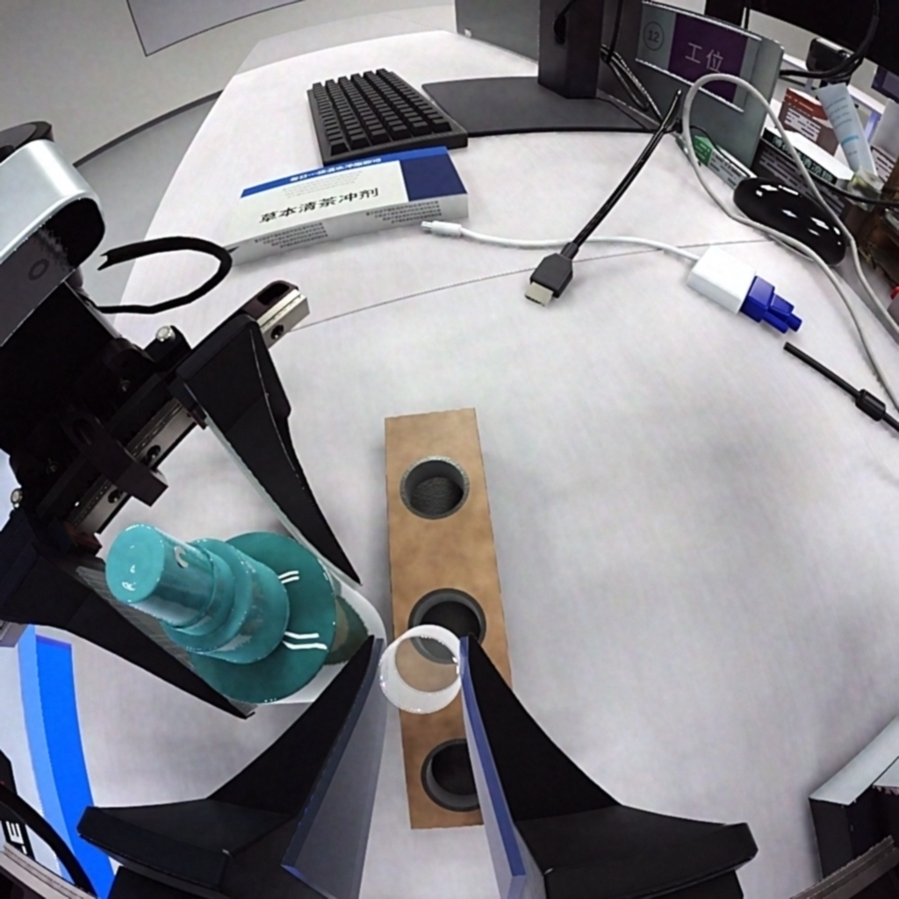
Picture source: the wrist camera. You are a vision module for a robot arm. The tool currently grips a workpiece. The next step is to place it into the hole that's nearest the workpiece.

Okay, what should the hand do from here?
Tilt the workpiece's top 10 deg up in the image, pivoting on its bottom. Shift the workpiece 4.1 mm right and 11.9 mm up in the image. Then push it straight in.
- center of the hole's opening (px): (446, 625)
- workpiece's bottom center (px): (428, 660)
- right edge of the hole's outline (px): (481, 625)
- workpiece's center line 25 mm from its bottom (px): (419, 674)
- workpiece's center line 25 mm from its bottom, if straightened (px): (417, 656)
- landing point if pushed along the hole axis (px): (433, 662)
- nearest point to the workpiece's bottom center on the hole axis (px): (443, 619)
